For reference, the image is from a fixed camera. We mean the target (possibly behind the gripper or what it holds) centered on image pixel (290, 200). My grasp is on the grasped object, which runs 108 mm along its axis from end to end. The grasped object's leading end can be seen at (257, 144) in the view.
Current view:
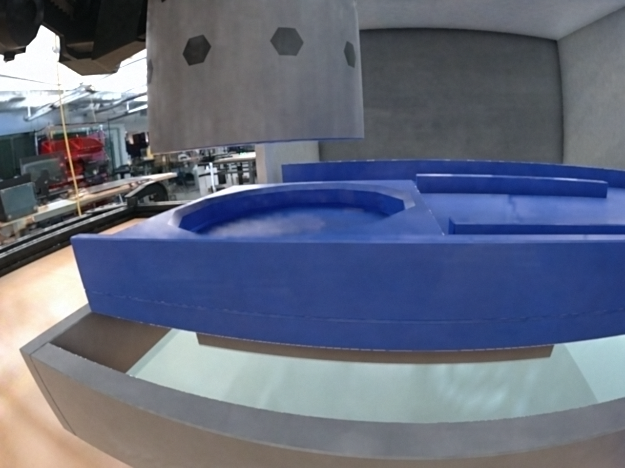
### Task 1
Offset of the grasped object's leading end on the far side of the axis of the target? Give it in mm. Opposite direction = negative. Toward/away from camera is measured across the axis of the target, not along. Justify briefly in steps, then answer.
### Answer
Lower end at (257, 144), target at (290, 200)
Gap along the axis ≈ 16.3 mm
Pushed straight in, it lands at (262, 201)
Its miss has a component of 1.3 px further from the camera
Scale that way ≈ 0.63 px/mm
Offset = 1.3 / 0.63 = 2.1 mm
Answer: +2.1

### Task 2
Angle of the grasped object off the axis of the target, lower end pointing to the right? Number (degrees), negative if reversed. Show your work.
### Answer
Lower end at (257, 144)
30 mm back along its center line: (252, 40)
If it were straight, that would be at (250, 40)
The difference has a component of 2.3 px to the right
At about 3.61 px/mm, that's 2.3 / 3.61 = 0.6 mm
Its top leans asin(0.6 / 30) = 1° that way, so its lower end points to the left
Answer: -1
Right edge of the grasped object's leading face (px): (360, 139)
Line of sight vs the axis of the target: 80°
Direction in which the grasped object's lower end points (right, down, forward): [0.04, 0.96, 0.28]
